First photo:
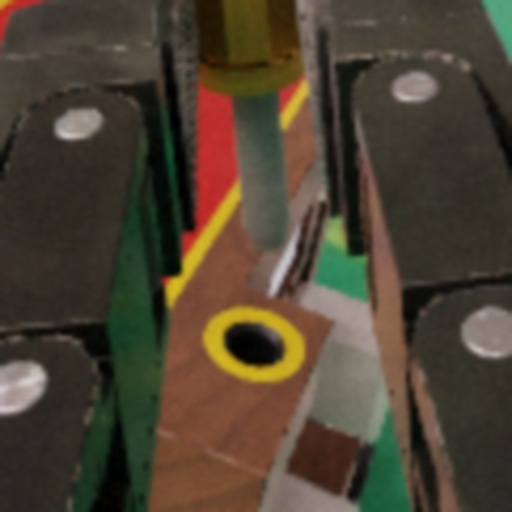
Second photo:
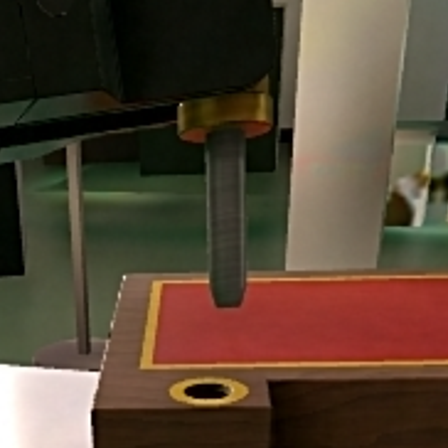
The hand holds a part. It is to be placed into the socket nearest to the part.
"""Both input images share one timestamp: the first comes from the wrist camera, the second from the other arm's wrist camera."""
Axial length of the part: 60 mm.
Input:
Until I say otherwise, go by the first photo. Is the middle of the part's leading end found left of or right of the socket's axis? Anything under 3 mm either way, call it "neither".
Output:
neither
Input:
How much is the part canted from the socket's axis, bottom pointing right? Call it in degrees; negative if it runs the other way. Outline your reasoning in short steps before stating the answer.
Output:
Bottom at (268, 243)
30 mm back along its center line: (248, 26)
If it were straight, that would be at (318, 33)
The difference has a component of 69.9 px left
At about 8.25 px/mm, that's 69.9 / 8.25 = 8.5 mm
Its back end leans asin(8.5 / 30) = 16° that way, so its bottom points right
Final answer: +16
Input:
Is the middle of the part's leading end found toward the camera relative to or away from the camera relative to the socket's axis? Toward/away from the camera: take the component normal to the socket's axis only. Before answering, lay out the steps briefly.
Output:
The first photo: bottom at (268, 243), socket at (254, 343)
The second photo: bottom at (228, 307), socket at (208, 390)
Let g be the gap along the axis, d the offset away from the first photo's camera, and s the offset to the right in the first photo
s ≈ -1.2 mm
In the first photo it looks 11.7 mm out along the axis: 0.78 g + 0.63 d = 11.7
In the second photo it looks 2.9 mm across the axis (right is positive): 0.98 d + 0.18 s = 2.9
Solving: g = 12.4 mm, d = 3.2 mm
Final answer: away
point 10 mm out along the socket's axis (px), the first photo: (270, 277)
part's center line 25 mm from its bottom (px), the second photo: (225, 125)
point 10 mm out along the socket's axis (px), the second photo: (209, 327)
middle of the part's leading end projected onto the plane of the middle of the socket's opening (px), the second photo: (226, 387)
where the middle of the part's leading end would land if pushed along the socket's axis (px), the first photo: (249, 324)
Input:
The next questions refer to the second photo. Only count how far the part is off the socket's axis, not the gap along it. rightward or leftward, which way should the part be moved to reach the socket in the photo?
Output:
leftward
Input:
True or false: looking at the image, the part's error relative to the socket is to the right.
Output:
True
